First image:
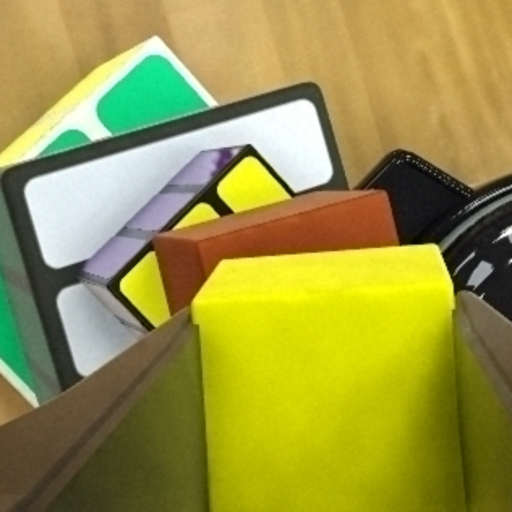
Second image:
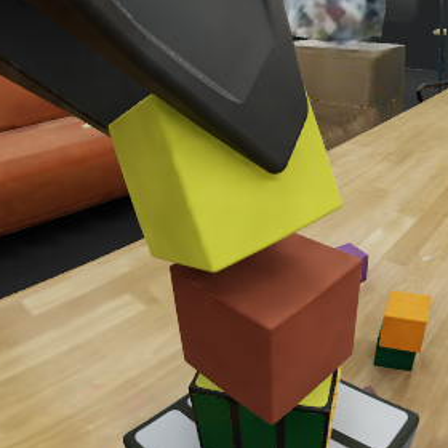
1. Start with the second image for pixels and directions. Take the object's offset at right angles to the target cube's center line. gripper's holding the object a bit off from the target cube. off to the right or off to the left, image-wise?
to the left

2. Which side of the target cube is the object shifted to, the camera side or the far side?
The camera side, 1.9 mm.

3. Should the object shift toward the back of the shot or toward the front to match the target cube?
Toward the back

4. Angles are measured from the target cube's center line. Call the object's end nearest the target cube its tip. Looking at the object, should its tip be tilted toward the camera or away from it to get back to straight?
away

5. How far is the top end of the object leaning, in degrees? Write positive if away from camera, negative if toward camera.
+16°

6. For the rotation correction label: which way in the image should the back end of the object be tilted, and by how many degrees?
Right, 16°

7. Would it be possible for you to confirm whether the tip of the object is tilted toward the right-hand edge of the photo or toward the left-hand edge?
It is tilted toward the right-hand edge.

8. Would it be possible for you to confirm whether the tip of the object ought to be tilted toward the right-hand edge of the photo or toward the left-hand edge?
It ought to be tilted toward the left-hand edge.
